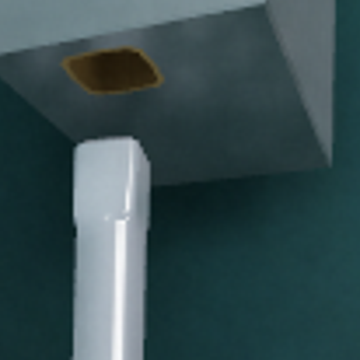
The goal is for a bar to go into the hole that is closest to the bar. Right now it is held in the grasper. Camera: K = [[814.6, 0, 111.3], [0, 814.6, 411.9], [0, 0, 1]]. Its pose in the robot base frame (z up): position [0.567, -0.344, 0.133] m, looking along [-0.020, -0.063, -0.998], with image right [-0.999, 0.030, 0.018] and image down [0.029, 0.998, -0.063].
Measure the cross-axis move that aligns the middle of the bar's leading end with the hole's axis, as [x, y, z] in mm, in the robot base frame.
[0.4, 0.0, 8.2]
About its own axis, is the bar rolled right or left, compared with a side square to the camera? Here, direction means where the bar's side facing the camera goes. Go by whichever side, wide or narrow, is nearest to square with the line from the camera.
Left
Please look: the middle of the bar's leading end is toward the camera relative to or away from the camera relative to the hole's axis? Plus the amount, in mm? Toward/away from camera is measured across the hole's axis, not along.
Away, 8 mm
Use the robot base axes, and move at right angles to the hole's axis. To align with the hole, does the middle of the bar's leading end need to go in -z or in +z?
+z
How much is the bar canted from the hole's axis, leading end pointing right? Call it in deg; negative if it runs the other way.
-0.5
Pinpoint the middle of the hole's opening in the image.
(113, 72)
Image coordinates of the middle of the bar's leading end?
(113, 149)
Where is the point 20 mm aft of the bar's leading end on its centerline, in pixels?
(110, 281)
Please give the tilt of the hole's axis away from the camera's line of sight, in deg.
63.7 degrees
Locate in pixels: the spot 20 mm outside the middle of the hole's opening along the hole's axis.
(108, 215)
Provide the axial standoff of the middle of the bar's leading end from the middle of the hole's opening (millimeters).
8 mm
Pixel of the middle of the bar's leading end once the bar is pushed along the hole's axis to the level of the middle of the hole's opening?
(114, 98)
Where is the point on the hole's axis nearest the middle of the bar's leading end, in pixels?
(111, 126)
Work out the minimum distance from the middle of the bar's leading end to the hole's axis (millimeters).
8 mm
